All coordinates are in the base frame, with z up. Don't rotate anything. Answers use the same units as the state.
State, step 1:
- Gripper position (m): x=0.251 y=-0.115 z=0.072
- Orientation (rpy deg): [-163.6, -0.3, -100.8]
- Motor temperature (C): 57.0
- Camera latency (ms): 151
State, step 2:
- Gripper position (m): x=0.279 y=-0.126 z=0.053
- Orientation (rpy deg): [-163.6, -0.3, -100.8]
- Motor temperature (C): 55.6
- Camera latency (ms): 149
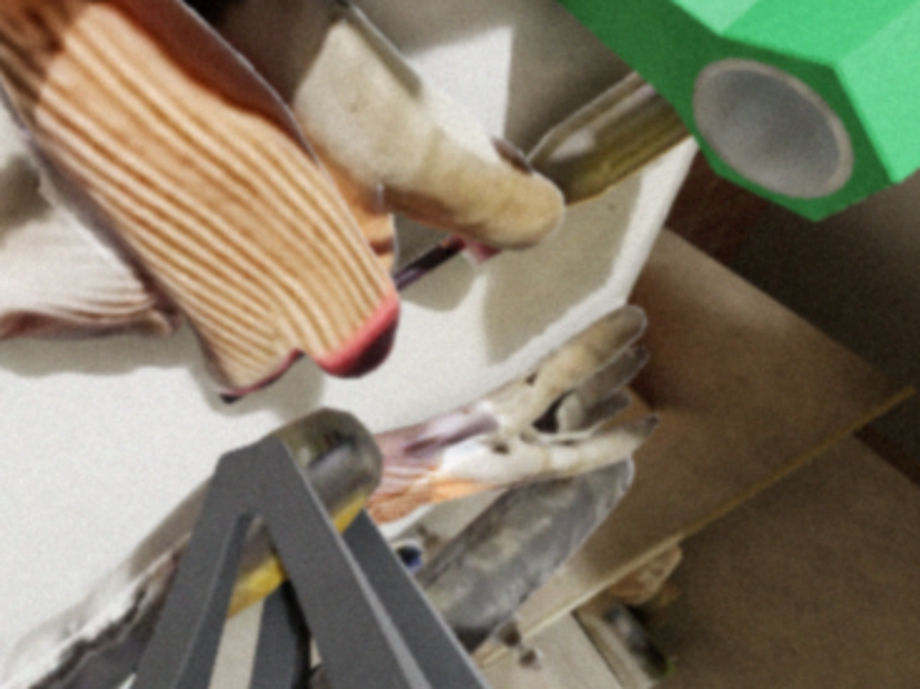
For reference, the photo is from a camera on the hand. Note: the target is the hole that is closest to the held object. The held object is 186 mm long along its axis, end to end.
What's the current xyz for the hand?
x=0.279 y=-0.126 z=0.053
